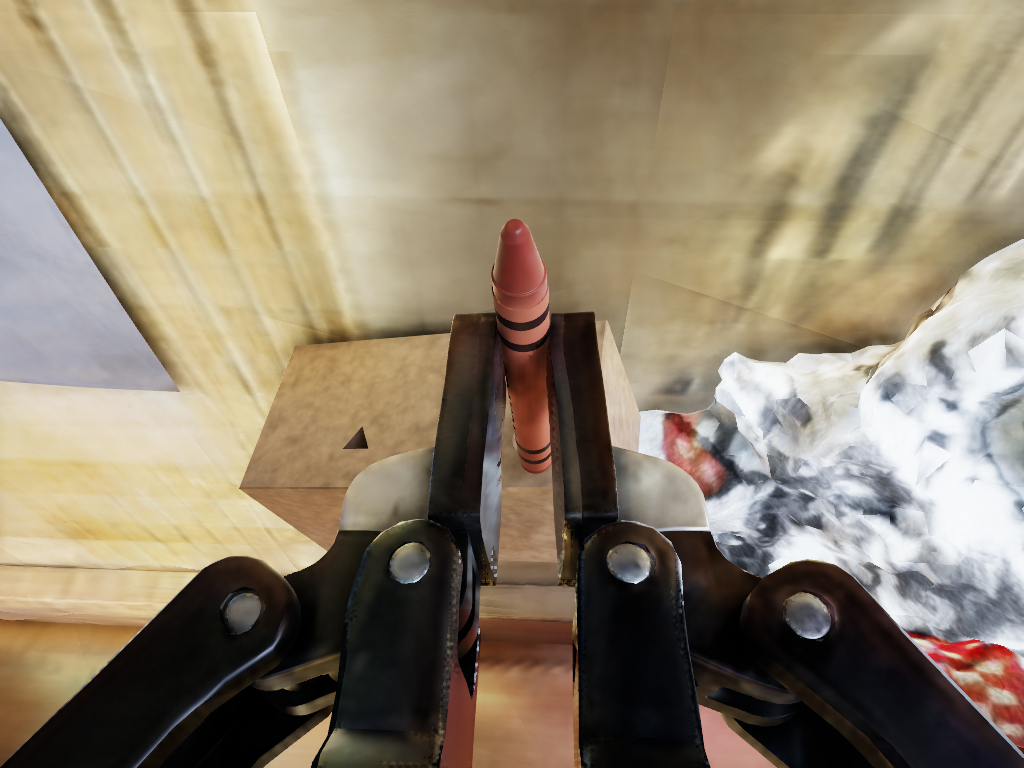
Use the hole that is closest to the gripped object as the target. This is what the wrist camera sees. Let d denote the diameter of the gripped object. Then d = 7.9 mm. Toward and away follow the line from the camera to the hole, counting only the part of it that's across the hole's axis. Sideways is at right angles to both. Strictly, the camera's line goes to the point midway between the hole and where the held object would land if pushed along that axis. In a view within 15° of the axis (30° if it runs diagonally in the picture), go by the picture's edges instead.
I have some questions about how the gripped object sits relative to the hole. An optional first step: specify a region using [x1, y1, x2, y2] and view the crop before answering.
[490, 420, 650, 580]
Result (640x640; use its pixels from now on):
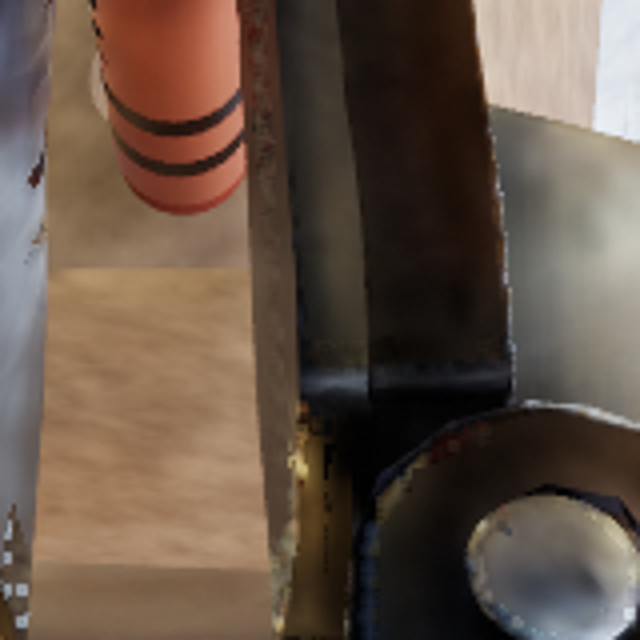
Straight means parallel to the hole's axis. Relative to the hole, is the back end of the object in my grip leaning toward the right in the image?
Yes
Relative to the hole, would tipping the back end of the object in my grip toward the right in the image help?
No
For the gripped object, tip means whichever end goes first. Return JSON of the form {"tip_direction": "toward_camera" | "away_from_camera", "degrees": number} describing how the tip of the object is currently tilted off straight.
{"tip_direction": "away_from_camera", "degrees": 16}
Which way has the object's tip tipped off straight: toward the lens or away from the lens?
Away from the lens, by 16°.
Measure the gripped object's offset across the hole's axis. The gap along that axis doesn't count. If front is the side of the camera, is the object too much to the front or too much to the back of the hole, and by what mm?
Too much to the front, 8.5 mm.
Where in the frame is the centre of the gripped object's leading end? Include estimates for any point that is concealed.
x=184, y=156
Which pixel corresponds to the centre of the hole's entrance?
x=163, y=67
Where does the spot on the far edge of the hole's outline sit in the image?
x=130, y=14
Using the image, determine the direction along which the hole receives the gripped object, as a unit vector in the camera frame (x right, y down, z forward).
[0.32, 0.55, 0.77]
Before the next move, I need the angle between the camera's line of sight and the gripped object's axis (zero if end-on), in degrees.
19
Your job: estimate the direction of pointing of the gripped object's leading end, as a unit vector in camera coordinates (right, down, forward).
[0.06, 0.43, 0.90]
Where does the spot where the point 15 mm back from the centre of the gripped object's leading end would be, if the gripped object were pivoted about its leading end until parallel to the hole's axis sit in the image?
x=102, y=25
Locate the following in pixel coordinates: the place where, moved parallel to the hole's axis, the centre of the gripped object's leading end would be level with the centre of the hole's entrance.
x=201, y=184
